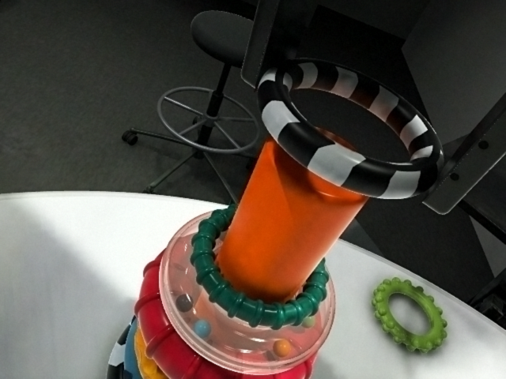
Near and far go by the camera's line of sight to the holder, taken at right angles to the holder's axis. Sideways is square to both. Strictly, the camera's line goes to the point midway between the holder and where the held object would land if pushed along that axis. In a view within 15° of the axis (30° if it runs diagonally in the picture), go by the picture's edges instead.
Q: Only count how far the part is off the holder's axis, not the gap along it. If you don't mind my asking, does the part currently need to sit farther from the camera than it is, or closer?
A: farther
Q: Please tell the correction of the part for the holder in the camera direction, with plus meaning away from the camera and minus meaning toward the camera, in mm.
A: +5.0 mm
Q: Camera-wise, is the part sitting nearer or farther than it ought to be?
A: nearer
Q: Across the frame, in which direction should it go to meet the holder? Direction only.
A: left
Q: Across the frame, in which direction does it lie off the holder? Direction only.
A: right
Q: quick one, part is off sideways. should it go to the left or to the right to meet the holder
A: to the left
